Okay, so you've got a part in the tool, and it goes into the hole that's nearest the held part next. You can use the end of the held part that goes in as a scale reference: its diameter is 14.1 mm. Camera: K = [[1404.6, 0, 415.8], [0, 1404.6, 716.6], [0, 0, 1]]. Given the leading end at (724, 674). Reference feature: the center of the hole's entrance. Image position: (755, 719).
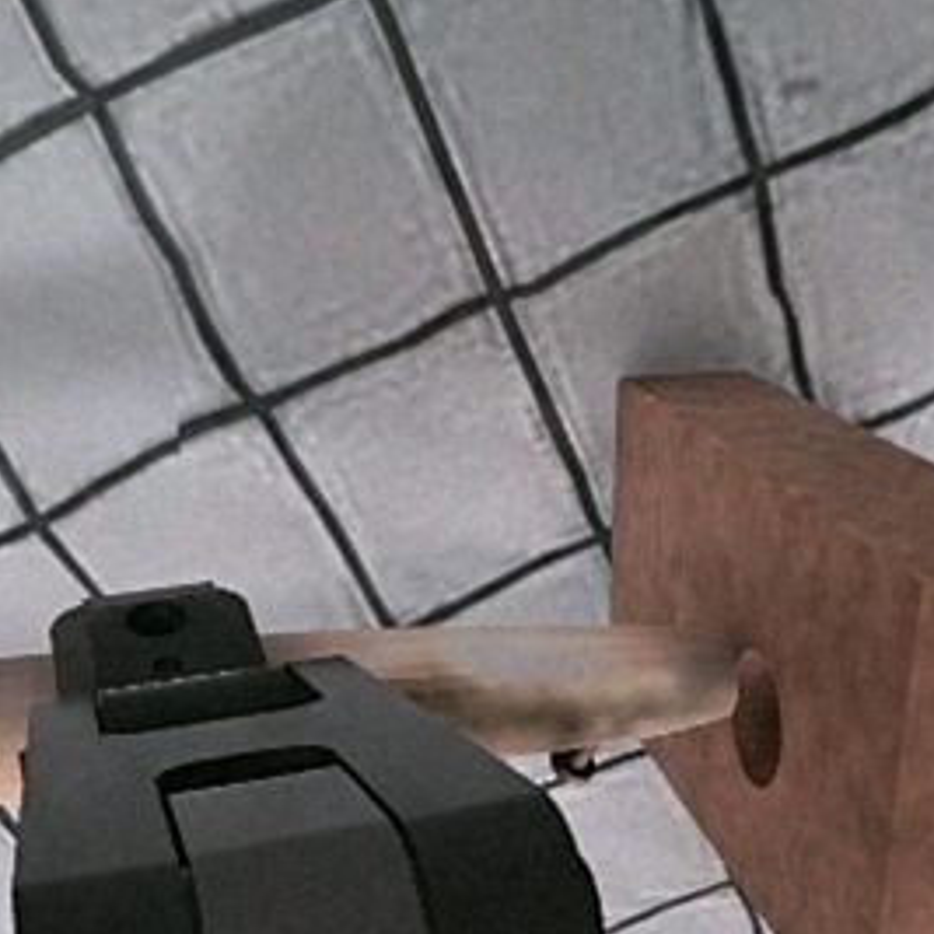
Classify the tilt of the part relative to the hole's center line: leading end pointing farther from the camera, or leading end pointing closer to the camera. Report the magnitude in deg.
0°
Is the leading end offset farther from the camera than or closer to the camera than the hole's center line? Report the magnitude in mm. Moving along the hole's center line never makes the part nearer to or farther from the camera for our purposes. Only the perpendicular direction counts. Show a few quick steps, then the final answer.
Leading end at (724, 674), hole at (755, 719)
Gap along the axis ≈ 1.7 mm
Pushed straight in, it lands at (738, 673)
Its miss has a component of 13.2 px farther from the camera
Scale that way ≈ 2.88 px/mm
Offset = 13.2 / 2.88 = 4.6 mm
=> farther, 4.6 mm
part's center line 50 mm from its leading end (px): (320, 705)
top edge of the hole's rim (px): (749, 649)
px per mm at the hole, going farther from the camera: 3.0
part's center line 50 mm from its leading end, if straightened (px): (320, 706)
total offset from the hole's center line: 7.3 mm
